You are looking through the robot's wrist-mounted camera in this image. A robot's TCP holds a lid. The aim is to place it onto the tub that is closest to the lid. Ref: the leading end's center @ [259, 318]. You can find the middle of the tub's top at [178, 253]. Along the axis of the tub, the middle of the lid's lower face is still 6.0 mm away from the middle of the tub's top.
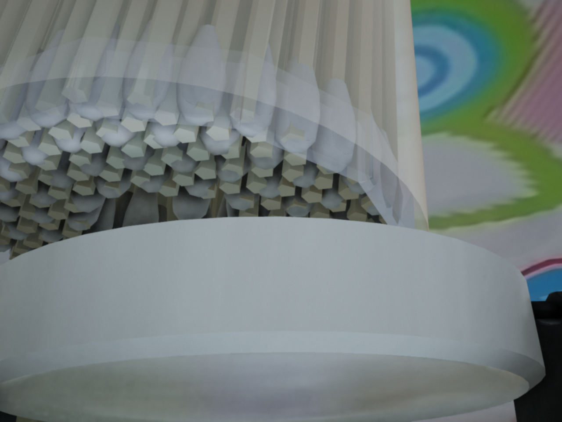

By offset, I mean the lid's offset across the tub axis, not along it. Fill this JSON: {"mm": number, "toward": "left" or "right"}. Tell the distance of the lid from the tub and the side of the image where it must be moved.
{"mm": 9.5, "toward": "left"}

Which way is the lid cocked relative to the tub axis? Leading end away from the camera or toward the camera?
toward
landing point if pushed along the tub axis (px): [263, 267]

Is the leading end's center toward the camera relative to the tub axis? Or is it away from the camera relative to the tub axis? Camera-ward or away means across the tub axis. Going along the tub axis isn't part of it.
away
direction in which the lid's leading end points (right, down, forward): [-0.03, -0.91, 0.41]

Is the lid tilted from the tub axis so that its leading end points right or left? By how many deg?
left, 6 degrees

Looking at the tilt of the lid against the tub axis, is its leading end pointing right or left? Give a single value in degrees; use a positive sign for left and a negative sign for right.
6
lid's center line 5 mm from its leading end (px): [260, 365]
